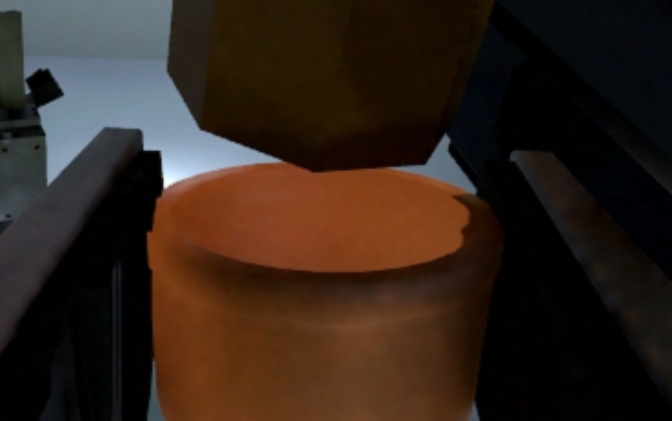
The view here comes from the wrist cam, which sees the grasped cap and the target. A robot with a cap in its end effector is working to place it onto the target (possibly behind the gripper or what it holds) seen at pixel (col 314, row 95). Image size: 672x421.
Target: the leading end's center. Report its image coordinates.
x=321, y=211
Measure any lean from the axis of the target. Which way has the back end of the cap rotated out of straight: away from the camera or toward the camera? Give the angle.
Toward the camera, 14°
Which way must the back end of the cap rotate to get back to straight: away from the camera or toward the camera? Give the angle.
Away from the camera, 14°
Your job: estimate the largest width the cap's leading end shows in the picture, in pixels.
361
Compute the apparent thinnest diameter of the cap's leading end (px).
123
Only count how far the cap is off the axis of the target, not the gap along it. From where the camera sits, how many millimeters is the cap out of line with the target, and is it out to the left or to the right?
3.0 mm, to the right
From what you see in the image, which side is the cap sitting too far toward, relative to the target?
The right
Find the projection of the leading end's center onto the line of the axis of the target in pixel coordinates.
x=299, y=162
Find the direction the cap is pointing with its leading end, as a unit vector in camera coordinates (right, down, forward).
[0.02, -0.91, -0.42]
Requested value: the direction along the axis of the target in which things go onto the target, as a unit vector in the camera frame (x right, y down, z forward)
[0.16, -0.75, -0.64]
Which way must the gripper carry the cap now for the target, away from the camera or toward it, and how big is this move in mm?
Away from the camera, 7.1 mm.
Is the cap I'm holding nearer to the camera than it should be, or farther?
It's nearer than it should be.
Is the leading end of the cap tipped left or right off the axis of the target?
left
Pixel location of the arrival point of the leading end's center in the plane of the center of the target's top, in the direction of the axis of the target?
x=339, y=141
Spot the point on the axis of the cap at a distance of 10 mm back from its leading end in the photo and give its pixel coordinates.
x=317, y=314
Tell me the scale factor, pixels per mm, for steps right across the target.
11.3
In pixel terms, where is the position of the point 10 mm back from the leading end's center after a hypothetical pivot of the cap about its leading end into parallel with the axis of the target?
x=300, y=296
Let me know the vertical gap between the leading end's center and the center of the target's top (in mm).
7.0
